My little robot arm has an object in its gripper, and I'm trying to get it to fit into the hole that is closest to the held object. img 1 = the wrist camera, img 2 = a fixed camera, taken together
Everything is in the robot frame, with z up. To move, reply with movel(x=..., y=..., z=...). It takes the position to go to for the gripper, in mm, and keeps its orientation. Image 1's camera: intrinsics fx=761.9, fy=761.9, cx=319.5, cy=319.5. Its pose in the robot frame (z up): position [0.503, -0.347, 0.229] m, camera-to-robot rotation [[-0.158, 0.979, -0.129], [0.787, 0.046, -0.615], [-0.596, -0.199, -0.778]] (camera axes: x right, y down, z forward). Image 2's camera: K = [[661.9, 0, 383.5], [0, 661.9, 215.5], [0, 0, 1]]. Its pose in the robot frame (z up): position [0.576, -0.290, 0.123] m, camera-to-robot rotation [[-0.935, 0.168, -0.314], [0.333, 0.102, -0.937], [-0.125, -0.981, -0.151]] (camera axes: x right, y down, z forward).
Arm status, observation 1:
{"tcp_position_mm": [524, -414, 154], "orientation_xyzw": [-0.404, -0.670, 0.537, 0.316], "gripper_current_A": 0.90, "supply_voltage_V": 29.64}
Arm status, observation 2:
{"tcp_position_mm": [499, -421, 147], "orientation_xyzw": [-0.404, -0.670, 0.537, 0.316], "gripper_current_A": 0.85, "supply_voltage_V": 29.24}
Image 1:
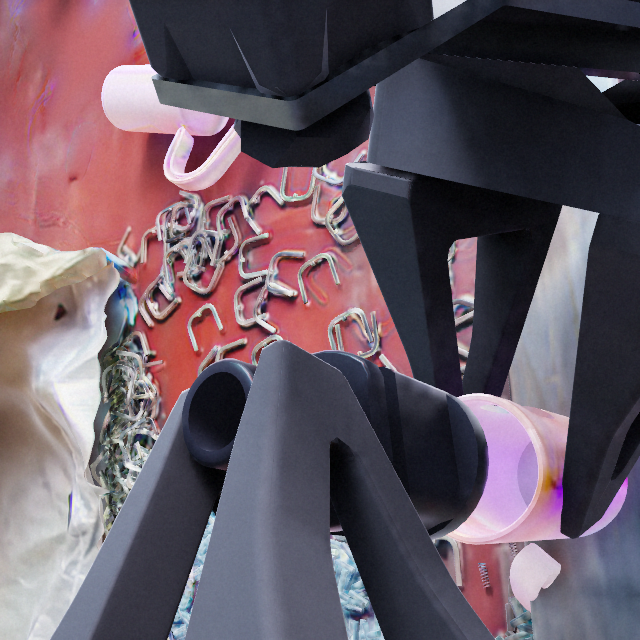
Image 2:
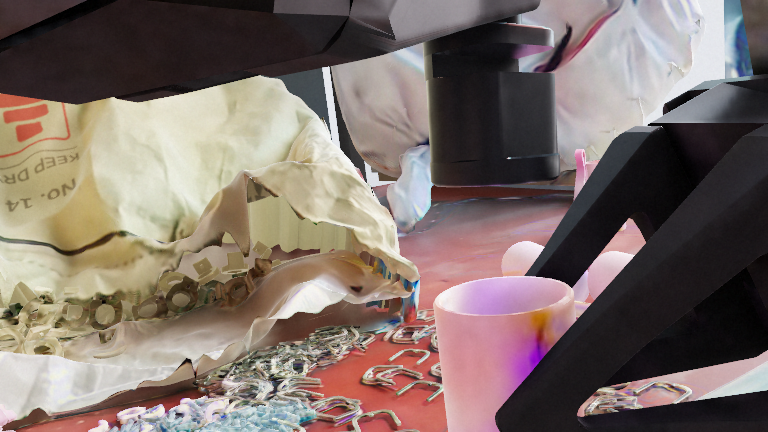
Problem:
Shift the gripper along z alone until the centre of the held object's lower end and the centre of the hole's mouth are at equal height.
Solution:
movel(x=499, y=-421, z=121)

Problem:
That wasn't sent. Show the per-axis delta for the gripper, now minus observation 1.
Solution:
[-25, -7, -7]
